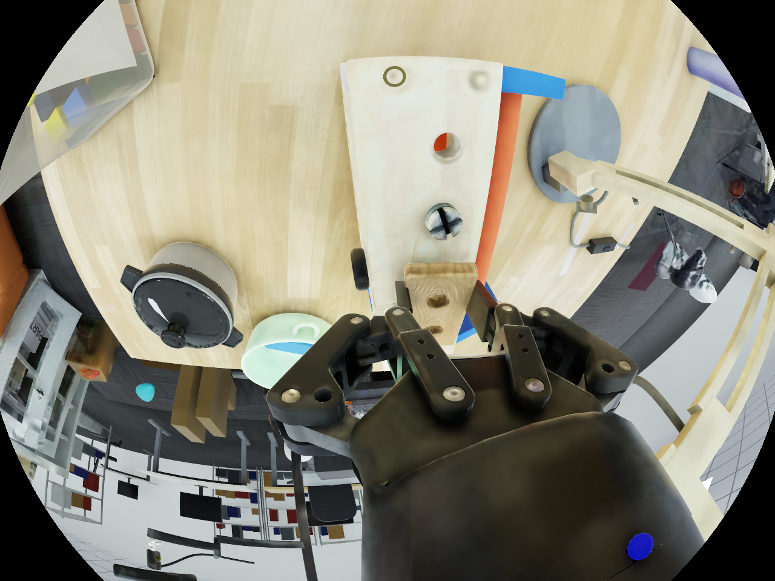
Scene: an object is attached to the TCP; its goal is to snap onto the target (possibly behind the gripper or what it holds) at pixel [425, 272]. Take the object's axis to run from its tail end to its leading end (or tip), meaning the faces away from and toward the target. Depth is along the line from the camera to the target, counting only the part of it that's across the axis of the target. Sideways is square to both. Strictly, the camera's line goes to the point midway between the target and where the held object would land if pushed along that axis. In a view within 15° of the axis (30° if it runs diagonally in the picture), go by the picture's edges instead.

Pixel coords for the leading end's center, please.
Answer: [433, 306]
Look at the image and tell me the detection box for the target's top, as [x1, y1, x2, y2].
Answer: [345, 58, 504, 371]
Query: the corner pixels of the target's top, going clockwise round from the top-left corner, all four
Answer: [345, 58], [504, 62], [452, 357], [383, 371]
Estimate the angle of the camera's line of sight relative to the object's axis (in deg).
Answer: 57°
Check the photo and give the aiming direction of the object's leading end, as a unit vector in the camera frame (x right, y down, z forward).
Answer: [-0.01, -0.80, 0.60]
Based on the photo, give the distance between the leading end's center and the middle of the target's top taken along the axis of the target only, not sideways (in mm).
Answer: 10 mm
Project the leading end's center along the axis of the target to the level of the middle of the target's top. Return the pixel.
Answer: [429, 295]
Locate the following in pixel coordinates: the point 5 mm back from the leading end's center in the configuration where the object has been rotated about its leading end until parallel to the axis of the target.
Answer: [436, 312]
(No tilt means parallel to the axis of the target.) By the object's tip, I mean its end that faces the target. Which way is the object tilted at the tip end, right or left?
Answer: Right
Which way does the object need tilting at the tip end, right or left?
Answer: Left
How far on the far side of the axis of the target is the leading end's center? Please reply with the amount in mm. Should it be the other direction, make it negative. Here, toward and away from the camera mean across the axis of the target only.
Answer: 24
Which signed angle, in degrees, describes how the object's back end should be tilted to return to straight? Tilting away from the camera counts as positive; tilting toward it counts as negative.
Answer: -3°
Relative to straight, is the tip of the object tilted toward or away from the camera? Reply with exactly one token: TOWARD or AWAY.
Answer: TOWARD
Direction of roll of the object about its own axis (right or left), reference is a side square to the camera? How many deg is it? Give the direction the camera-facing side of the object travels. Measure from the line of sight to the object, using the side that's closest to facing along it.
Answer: Right, 9°
